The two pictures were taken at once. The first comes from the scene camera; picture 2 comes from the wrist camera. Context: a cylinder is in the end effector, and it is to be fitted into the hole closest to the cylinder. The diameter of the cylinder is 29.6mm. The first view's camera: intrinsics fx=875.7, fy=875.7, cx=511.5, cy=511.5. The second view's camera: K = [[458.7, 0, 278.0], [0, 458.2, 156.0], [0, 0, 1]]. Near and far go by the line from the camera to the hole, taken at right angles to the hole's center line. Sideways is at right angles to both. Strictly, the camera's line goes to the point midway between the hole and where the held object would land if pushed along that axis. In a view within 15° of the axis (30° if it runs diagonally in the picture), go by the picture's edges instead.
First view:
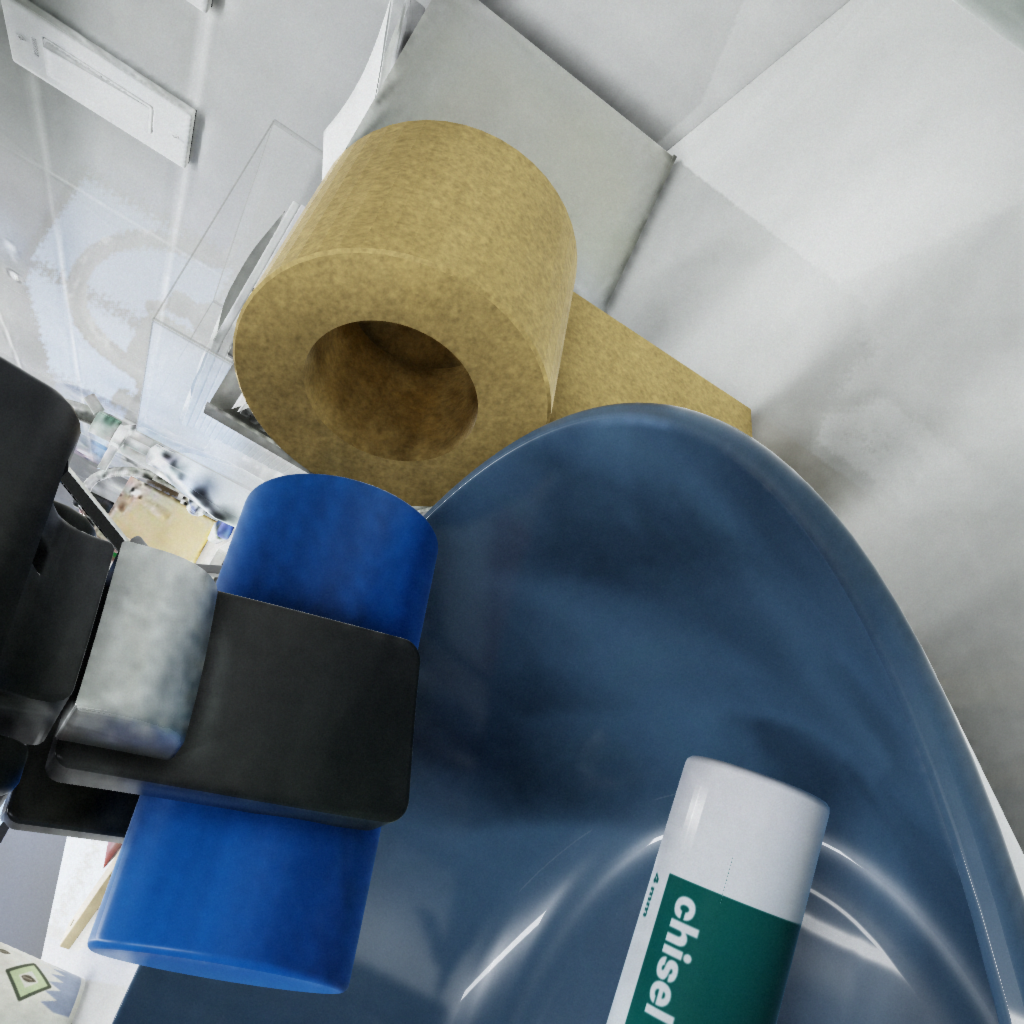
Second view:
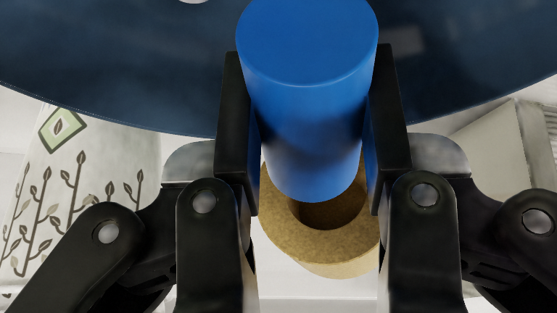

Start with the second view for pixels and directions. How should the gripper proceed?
Tilt the cylinder's rear end 9 deg left and 3 deg toward the camera, pivoting on its leading end. Then push it straight in.
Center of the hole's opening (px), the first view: [390, 395]
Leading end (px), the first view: [343, 529]
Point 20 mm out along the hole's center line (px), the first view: [360, 474]
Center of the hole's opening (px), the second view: [325, 190]
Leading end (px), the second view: [312, 160]
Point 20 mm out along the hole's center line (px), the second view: [317, 173]
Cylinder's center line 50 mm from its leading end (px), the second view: [307, 60]
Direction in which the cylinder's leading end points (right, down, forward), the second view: [0.09, 0.46, 0.88]
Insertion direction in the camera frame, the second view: [0.22, 0.35, 0.91]
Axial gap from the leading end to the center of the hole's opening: 31.9 mm
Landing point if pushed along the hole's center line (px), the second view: [324, 188]
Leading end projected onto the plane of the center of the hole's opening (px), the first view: [392, 396]
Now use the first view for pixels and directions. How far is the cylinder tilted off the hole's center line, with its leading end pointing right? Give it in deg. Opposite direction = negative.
-4
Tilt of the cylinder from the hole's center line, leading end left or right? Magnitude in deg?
Left, 4 deg
